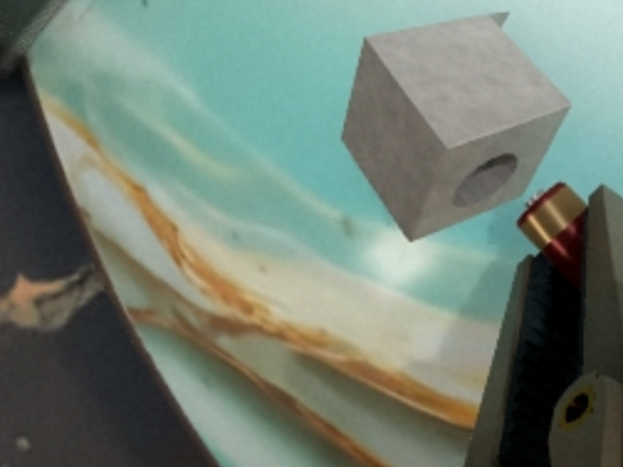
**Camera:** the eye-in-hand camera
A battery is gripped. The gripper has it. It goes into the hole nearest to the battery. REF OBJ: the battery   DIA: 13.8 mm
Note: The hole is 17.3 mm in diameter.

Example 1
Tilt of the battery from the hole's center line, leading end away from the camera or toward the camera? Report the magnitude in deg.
Toward, 13°
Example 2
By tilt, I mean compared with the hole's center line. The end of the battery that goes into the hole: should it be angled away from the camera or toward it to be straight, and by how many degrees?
Away from the camera, 13°
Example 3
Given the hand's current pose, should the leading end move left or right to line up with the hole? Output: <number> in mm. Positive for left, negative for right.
+6
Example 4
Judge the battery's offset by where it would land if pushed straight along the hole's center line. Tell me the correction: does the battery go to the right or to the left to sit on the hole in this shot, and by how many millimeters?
To the left, 6 millimeters
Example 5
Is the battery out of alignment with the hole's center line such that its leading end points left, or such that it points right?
Left
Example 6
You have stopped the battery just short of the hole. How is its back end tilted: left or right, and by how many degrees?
Right, 3°
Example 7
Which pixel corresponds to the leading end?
[533, 196]
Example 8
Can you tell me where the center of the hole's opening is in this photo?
[485, 181]
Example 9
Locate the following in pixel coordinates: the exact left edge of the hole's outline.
[454, 205]
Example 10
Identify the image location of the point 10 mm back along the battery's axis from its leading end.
[566, 230]
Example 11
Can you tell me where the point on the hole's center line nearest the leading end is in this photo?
[513, 214]
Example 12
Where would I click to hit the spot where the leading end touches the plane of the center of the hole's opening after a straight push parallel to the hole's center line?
[505, 164]
